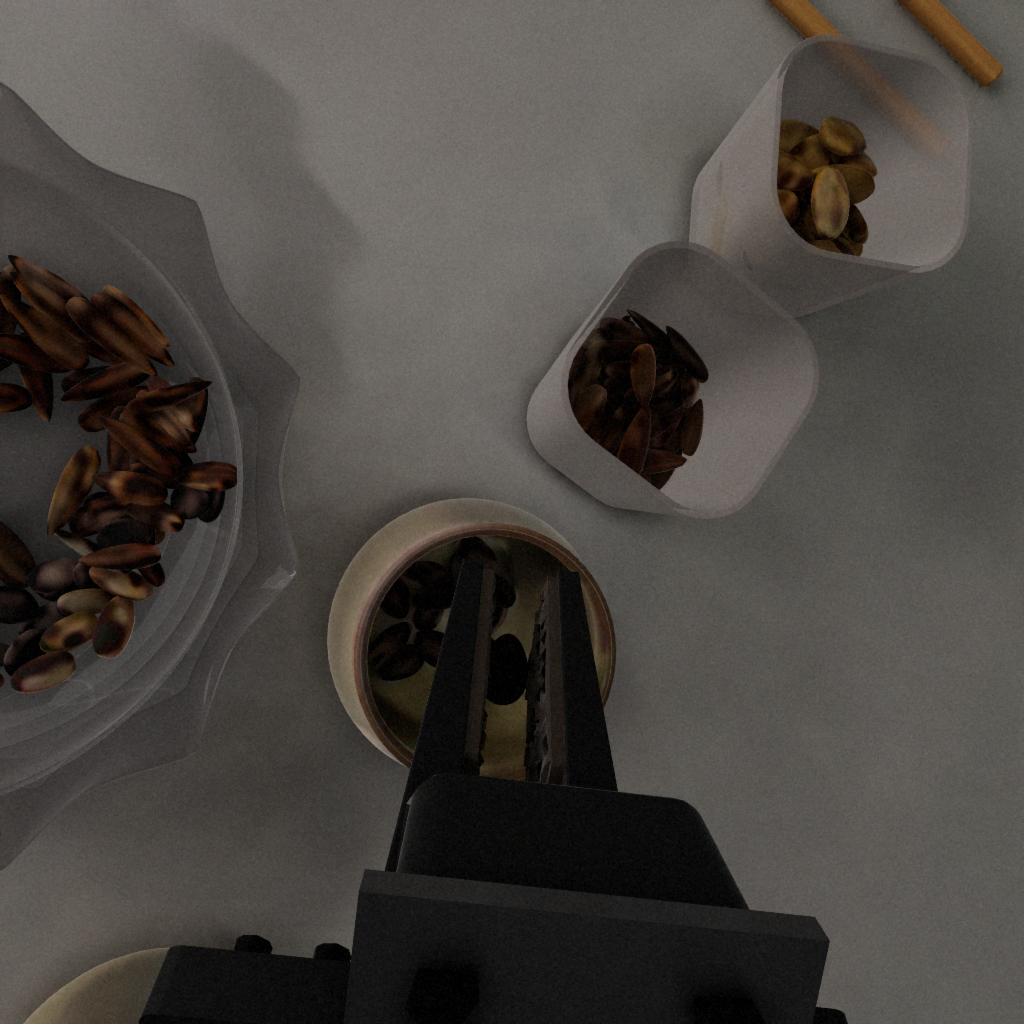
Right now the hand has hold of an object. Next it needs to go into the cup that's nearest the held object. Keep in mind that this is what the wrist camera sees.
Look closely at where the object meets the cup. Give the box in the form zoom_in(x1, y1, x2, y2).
zoom_in(220, 400, 760, 940)
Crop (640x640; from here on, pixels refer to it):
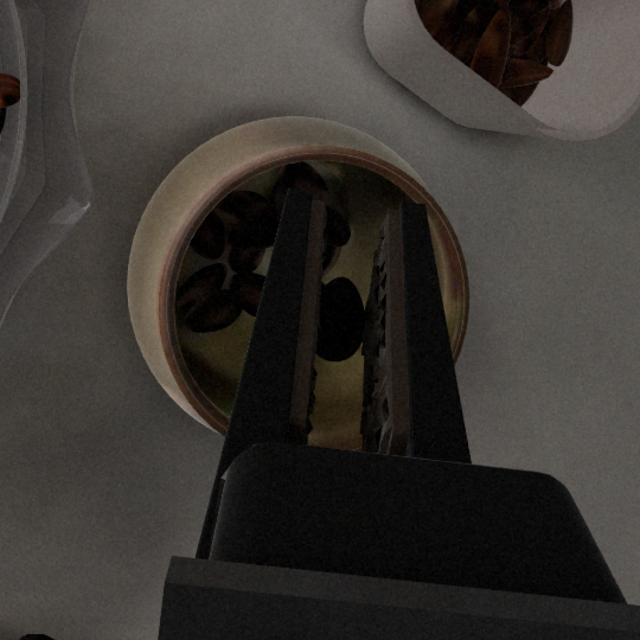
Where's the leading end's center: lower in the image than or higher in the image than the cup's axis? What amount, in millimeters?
higher, 1.8 mm
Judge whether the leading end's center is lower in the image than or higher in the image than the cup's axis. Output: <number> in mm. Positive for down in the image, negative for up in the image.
-1.8
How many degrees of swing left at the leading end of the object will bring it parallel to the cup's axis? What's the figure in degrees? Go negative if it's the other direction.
5
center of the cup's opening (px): (320, 303)
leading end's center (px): (337, 318)
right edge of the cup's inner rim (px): (459, 298)
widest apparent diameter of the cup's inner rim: 297 px
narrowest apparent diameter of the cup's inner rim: 283 px
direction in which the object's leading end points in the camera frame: [-0.12, 0.09, 0.99]
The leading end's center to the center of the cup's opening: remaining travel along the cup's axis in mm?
Unclear when looking along the axis: roughly 13 to 32 mm. A side view would help.
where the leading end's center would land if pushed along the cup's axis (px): (313, 295)
